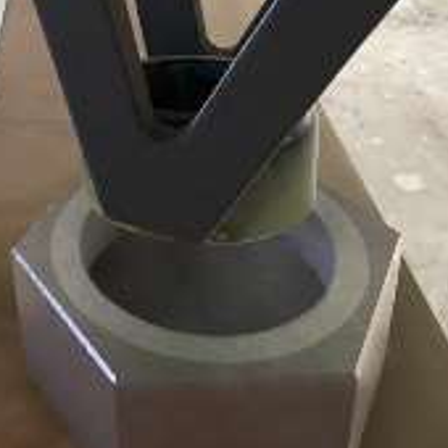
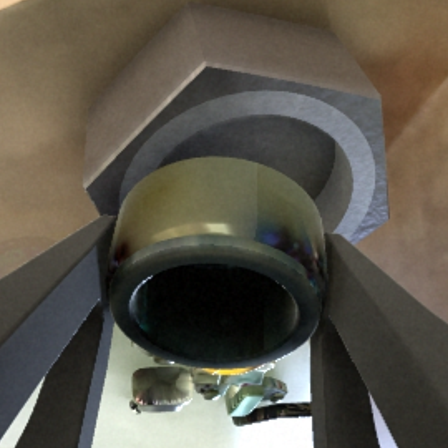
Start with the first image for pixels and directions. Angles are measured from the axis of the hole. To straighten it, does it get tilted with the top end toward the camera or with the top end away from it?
Top toward

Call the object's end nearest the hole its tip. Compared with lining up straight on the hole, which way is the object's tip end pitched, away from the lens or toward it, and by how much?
Toward the lens, 11°

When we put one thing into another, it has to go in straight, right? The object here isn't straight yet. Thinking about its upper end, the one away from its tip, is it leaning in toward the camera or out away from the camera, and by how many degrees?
Out away from the camera, 11 degrees.

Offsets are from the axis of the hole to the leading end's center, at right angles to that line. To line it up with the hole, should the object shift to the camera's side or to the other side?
the camera's side

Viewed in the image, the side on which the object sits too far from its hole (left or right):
Left

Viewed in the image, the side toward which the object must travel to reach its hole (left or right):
Right

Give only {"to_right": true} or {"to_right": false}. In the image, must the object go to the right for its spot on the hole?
{"to_right": true}
